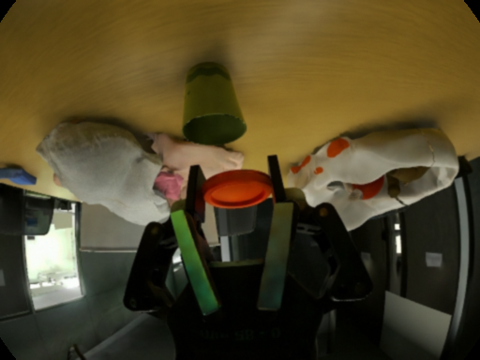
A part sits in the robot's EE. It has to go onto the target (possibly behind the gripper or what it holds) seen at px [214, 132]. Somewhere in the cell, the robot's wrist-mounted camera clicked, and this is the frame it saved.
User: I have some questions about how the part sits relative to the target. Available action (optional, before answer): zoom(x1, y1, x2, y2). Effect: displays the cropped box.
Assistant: zoom(150, 90, 320, 260)
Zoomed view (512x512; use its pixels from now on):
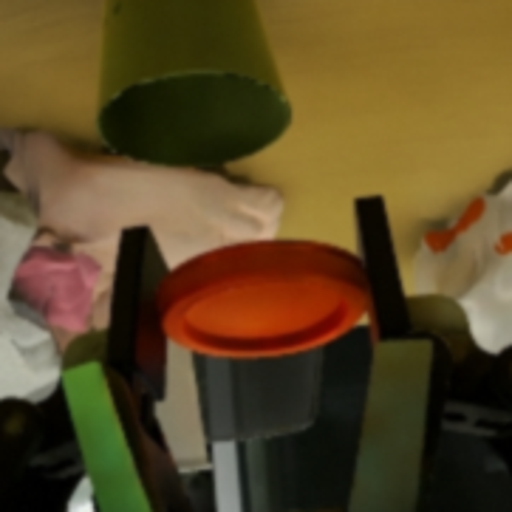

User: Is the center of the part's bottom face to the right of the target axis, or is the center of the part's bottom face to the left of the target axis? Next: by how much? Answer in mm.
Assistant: right, 13.8 mm

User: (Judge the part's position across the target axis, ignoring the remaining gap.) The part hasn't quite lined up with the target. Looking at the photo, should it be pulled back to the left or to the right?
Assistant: It should be pulled back to the left.

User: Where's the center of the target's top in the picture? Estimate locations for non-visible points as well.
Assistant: (193, 126)

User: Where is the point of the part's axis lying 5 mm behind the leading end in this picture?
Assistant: (265, 312)

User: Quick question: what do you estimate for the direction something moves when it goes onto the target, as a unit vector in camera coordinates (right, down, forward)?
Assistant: [-0.08, -0.97, 0.23]

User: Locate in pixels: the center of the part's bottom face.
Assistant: (263, 293)

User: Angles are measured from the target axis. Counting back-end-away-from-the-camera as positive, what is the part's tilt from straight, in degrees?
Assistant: -14 degrees

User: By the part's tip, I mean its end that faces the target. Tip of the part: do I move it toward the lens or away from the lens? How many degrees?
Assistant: Toward the lens, 14°

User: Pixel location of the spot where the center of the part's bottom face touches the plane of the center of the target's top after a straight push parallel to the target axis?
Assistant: (252, 159)

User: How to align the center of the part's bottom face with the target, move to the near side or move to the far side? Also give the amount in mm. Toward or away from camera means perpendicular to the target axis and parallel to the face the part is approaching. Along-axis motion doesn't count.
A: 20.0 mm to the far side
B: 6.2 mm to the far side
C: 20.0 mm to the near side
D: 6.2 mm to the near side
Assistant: C

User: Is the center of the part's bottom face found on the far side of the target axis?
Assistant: yes

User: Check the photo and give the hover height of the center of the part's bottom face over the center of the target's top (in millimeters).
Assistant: 35.4 mm

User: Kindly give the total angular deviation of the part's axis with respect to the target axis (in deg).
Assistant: 14°
